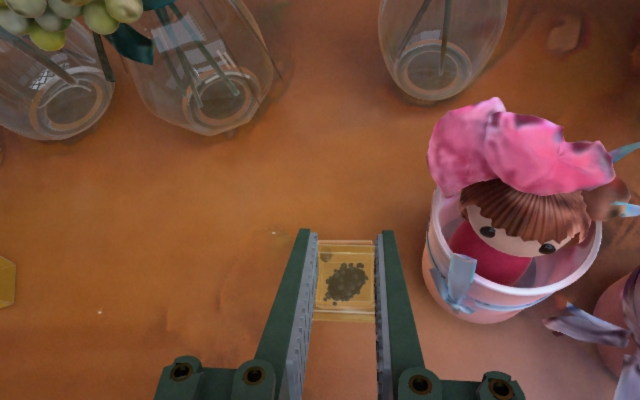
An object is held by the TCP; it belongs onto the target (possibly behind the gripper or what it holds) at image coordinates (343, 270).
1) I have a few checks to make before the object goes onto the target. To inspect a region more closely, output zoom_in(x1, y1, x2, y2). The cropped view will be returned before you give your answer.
zoom_in(220, 190, 410, 380)
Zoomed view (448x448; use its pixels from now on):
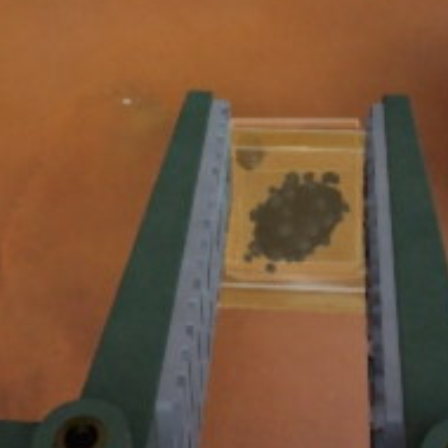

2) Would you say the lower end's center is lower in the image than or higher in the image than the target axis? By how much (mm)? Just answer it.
12.0 mm lower

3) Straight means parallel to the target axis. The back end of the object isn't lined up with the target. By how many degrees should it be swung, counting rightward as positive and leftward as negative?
-3°

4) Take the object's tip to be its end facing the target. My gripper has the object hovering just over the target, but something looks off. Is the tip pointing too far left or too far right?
Too far left.

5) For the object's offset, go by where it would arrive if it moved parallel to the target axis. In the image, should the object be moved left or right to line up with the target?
Left

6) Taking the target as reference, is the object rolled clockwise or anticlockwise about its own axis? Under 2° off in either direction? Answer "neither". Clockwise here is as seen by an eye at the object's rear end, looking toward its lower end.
neither
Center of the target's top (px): (290, 188)
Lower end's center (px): (297, 227)
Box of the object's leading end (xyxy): [216, 146, 375, 315]
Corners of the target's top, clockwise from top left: (224, 117), (360, 117), (360, 266), (217, 263)
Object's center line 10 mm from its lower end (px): (296, 214)
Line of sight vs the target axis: 15°
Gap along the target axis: 17.5 mm
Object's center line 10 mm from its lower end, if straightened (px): (293, 215)
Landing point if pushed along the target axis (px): (304, 245)
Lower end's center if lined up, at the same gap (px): (282, 166)
